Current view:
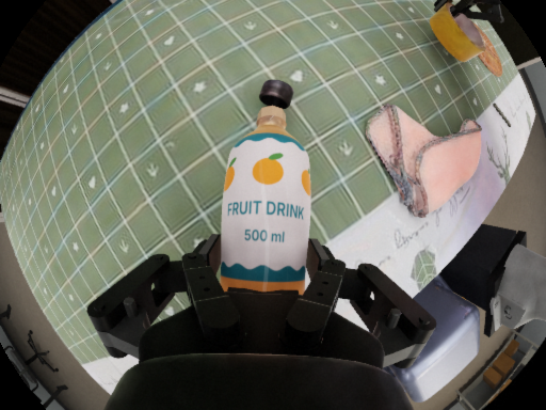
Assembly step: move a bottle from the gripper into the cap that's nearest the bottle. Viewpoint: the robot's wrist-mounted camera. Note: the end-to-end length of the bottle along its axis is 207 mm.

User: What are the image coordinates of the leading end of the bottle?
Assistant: [271, 114]
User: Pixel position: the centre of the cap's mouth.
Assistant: [274, 102]
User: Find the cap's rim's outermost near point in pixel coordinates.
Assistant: [275, 96]
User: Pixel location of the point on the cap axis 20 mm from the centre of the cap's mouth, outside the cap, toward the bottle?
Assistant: [267, 121]
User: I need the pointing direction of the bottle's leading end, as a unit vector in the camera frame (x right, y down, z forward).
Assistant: [0.05, -0.97, 0.26]
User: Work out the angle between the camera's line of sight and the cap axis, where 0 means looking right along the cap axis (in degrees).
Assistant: 67 degrees
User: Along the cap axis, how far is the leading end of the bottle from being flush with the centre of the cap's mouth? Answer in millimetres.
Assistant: 13.2 mm
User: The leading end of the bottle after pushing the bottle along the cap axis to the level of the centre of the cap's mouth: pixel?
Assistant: [276, 101]
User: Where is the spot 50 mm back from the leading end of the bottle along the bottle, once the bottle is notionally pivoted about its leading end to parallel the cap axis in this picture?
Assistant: [255, 166]
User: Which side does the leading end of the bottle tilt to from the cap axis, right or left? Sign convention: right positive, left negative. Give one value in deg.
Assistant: -11
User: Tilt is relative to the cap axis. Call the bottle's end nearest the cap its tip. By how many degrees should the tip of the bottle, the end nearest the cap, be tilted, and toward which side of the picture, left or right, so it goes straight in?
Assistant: 11° to the right
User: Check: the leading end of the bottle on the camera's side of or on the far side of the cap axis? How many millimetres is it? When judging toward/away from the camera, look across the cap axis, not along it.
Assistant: Hard to tell from this view: probably between 8.0 mm to the camera's side and 3.0 mm to the far side. A closer look or another angle would help.
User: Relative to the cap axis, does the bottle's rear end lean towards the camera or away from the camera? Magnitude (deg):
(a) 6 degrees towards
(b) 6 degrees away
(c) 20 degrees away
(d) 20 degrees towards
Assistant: d
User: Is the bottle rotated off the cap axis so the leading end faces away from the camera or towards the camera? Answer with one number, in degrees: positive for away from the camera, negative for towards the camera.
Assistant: 20
